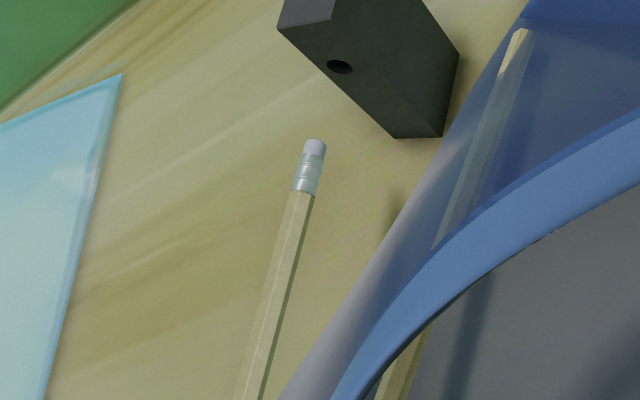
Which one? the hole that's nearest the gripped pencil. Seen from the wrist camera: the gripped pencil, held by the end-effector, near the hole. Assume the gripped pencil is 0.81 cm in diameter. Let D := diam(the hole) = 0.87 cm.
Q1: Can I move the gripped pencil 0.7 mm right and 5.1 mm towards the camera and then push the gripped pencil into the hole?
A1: Not yet. Swing the gripped pencil's rear end 3.7° away from the camera, pivoting on its leading end. Then make that move, and guide it straight in.
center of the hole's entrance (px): [339, 67]
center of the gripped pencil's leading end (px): [316, 143]
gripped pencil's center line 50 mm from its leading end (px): [275, 296]
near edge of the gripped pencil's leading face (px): [317, 138]
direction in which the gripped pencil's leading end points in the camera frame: [0.24, -0.92, 0.32]
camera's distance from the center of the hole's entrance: 19.0 cm
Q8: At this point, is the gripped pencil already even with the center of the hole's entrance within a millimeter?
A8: no
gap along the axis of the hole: 25.0 mm
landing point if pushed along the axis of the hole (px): [335, 73]
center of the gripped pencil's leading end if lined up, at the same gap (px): [320, 138]
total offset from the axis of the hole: 5.1 mm
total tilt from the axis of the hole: 3.7°
